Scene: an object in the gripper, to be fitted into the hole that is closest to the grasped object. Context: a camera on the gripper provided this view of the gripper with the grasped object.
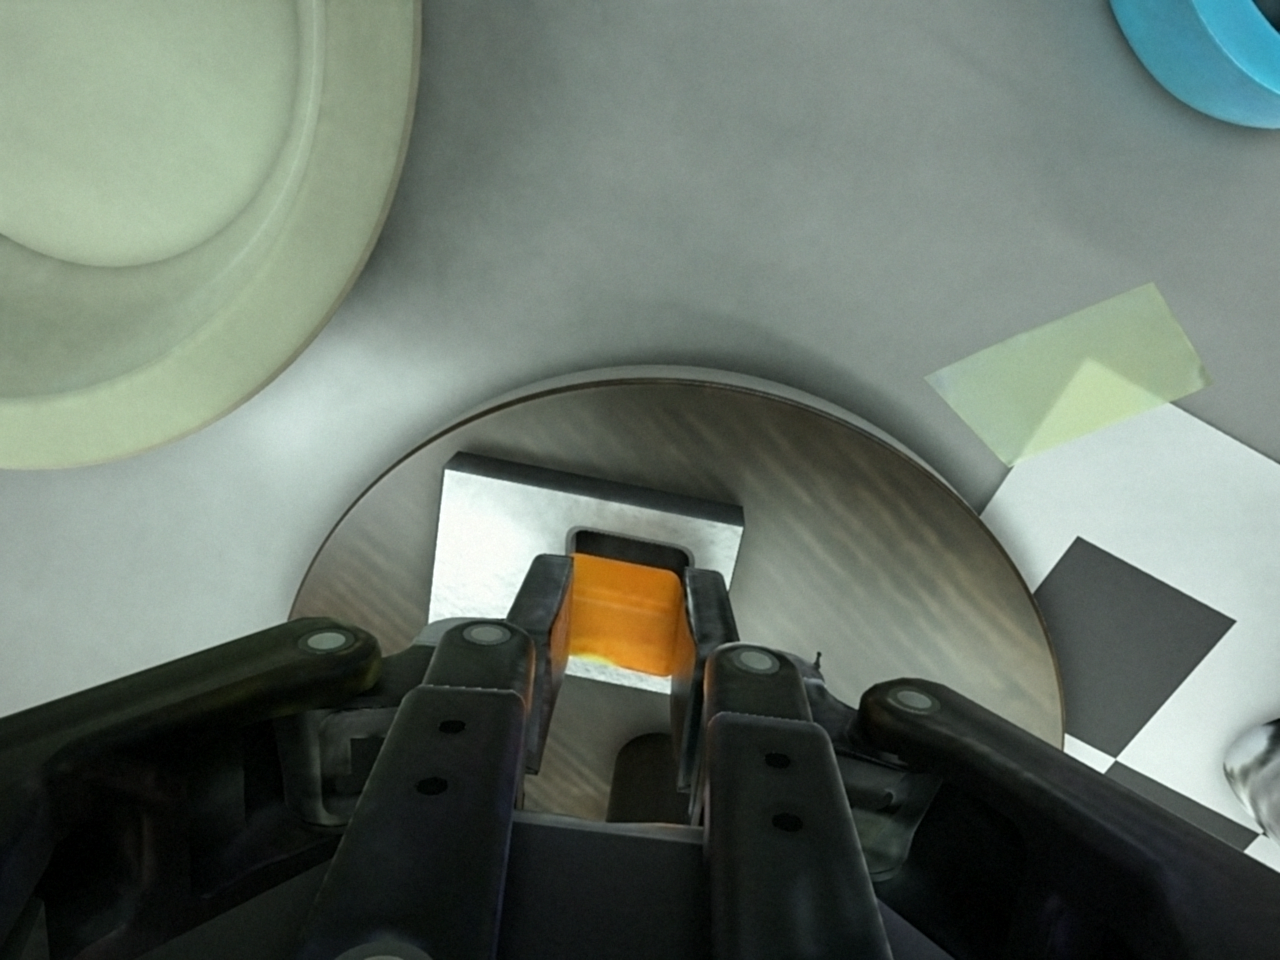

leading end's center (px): (623, 594)
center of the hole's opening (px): (628, 581)
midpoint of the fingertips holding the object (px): (618, 615)
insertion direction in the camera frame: [0.07, -0.31, 0.95]
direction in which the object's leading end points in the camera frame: [0.12, -0.45, 0.89]
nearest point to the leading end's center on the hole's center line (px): (626, 592)
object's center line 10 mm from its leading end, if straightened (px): (617, 620)
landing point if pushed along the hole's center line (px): (625, 583)
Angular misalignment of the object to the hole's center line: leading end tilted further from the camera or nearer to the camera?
nearer
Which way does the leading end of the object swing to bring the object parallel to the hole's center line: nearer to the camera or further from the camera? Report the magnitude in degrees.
9° further
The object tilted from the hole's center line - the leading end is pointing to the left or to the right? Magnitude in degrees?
1° right
